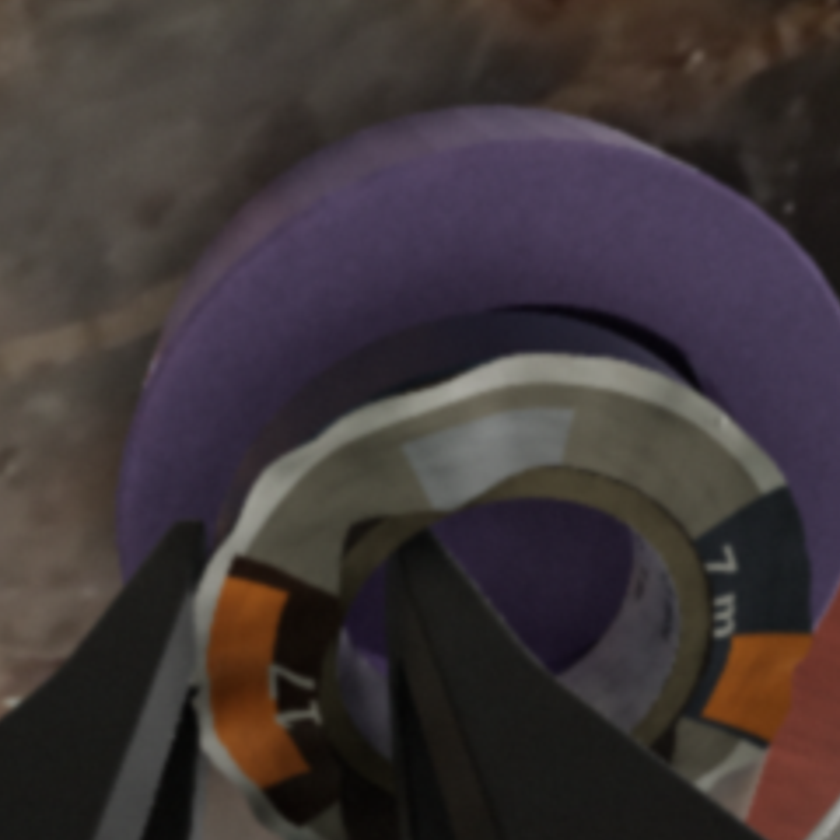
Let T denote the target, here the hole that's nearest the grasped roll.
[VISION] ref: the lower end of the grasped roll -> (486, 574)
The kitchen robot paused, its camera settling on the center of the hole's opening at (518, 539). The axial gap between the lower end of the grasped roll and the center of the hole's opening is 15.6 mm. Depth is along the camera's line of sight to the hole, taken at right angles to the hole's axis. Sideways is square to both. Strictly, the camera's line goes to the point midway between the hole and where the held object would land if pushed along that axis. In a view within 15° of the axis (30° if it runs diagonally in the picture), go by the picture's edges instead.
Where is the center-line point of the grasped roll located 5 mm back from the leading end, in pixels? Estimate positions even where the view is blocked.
(493, 595)
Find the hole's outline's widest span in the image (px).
489 px
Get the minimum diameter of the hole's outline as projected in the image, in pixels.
409 px
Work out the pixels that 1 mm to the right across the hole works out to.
7.9
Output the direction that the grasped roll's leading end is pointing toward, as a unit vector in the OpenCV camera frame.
[0.05, -0.15, 0.99]
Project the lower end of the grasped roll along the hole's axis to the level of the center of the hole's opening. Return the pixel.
(465, 509)
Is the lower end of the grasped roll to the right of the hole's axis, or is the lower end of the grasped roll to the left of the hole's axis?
left
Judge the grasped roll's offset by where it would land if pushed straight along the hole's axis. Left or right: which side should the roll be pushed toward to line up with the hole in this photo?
right
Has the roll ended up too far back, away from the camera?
No
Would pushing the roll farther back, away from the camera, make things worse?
No
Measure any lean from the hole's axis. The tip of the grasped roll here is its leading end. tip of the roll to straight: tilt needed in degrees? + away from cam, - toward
-4°
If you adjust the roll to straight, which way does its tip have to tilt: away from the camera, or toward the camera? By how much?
Toward the camera, 4 degrees
